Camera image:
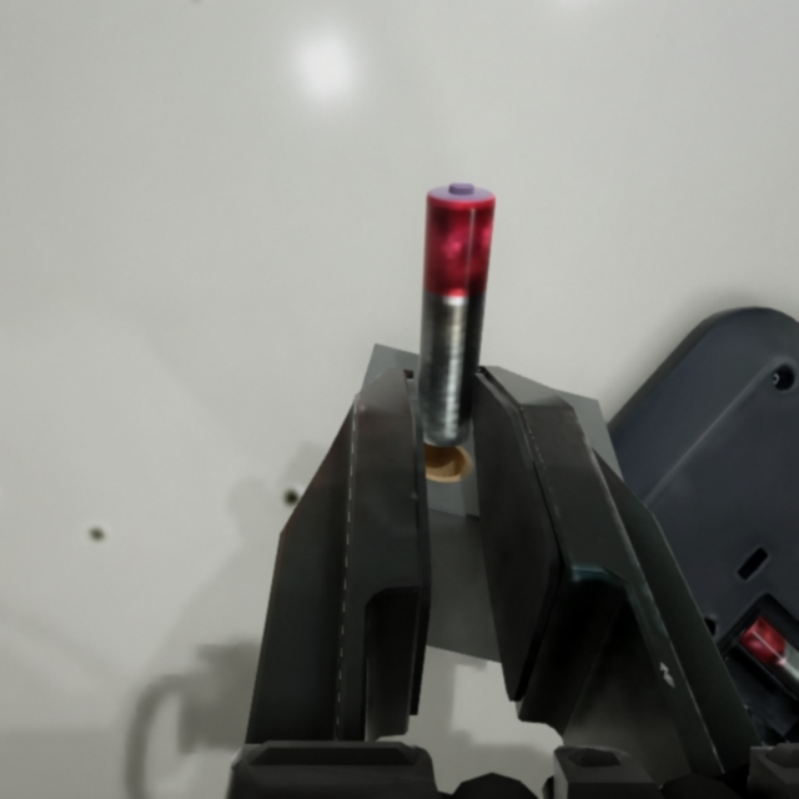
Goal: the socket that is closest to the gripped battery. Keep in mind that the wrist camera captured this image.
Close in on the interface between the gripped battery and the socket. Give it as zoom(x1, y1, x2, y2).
zoom(350, 230, 640, 520)
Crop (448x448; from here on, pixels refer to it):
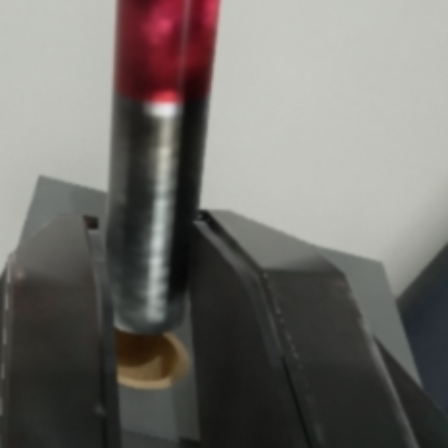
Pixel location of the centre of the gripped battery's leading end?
(145, 314)
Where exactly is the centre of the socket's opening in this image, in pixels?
(133, 349)
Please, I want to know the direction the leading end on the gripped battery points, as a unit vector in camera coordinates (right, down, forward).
[-0.02, 0.85, 0.53]
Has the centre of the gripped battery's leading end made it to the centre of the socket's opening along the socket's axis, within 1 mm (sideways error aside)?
No
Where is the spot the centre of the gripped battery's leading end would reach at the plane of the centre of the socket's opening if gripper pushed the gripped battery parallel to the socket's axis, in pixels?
(135, 341)
